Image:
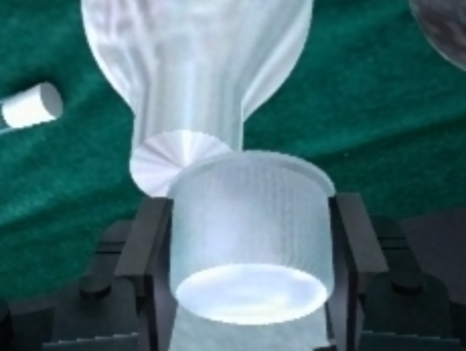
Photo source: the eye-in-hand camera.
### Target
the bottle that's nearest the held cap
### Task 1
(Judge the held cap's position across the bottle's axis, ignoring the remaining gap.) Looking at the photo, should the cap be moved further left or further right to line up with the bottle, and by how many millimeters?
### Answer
Further left, 14 mm

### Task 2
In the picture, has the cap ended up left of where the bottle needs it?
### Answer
No

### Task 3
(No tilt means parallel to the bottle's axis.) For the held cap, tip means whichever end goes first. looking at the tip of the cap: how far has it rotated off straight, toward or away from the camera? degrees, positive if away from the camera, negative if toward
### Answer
-9°

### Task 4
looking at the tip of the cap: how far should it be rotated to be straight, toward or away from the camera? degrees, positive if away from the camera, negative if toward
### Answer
+9°

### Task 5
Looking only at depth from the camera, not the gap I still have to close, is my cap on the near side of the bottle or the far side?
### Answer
It's on the near side.

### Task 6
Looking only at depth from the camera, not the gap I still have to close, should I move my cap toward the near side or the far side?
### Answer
Toward the far side.

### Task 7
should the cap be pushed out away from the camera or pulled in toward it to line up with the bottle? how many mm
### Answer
pushed out away from the camera, 12 mm
